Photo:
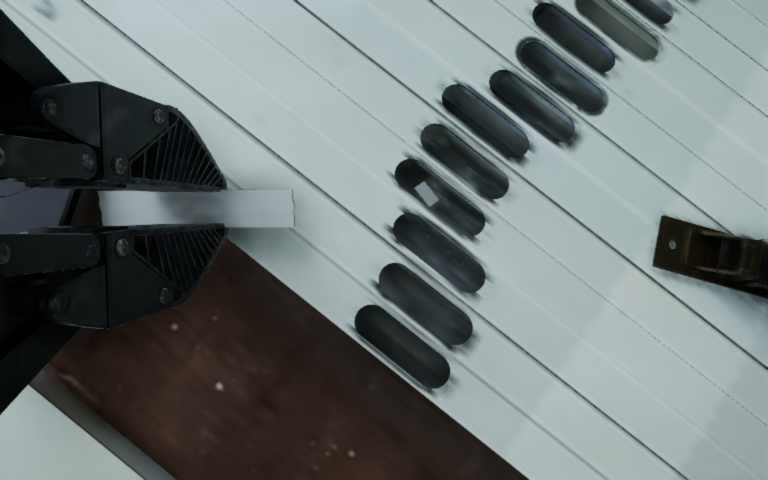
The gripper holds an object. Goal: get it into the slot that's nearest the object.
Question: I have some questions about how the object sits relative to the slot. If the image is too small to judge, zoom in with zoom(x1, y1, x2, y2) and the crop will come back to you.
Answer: zoom(40, 110, 270, 340)
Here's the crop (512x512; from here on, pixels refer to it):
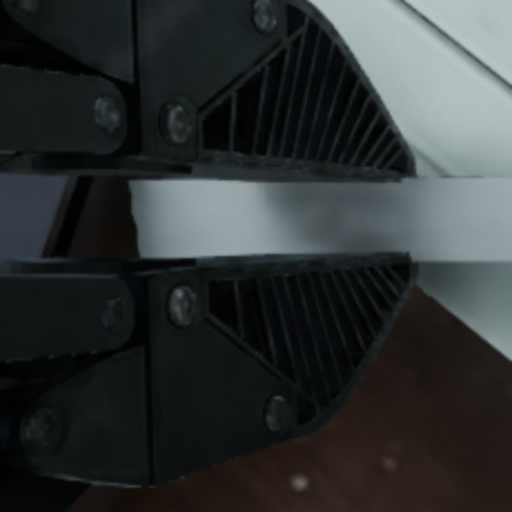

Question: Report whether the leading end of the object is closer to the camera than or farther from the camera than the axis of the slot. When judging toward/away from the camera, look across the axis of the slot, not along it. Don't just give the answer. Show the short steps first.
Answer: Leading end at (135,220), slot at (73,213)
Gap along the axis ≈ 5.2 mm
Pushed straight in, it lands at (104,213)
Its miss has a component of 29.6 px farther from the camera
Scale that way ≈ 3.22 px/mm
Offset = 29.6 / 3.22 = 9.2 mm
Answer: Farther

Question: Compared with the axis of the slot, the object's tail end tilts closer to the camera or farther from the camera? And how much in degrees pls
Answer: 10° closer

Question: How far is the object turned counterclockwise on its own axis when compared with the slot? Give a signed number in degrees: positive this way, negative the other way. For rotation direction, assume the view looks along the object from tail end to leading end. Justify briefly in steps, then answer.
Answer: Across its leading end, its midline runs from (128,179) to (141,260)
Matched to the slot, that would run from (140,180) to (129,260)
So it's rolled about 25° counterclockwise
Answer: 25

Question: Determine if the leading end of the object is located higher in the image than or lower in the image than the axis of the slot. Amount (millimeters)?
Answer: 1.2 mm higher

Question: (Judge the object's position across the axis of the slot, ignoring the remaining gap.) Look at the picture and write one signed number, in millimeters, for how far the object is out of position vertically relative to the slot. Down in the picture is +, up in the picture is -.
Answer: -1.2 mm

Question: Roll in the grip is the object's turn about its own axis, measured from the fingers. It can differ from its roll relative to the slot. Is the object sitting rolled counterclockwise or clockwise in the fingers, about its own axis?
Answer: Counterclockwise

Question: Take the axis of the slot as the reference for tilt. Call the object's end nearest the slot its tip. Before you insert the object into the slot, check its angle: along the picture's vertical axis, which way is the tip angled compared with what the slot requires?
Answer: Down

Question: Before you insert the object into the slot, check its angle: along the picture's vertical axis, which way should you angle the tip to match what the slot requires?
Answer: Up
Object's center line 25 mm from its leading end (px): (273,219)
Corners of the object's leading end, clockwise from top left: (126,180), (130,179), (143,259), (139,260)
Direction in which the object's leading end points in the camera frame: [-0.99, 0.00, 0.10]
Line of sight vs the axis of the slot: 62°
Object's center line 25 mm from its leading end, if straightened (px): (280,253)
